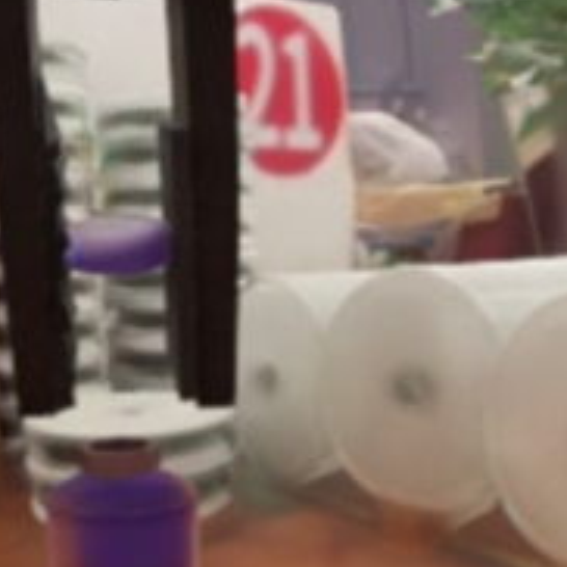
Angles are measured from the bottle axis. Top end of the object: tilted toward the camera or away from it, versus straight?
Toward

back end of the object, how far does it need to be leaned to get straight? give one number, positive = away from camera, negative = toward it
+13°

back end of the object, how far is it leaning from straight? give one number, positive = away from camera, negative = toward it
-13°

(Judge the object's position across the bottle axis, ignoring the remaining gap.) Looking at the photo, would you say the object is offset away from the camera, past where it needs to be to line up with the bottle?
Yes

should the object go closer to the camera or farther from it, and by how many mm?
closer to the camera, 6.3 mm

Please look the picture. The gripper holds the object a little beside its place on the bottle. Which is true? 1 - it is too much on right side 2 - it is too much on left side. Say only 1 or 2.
1
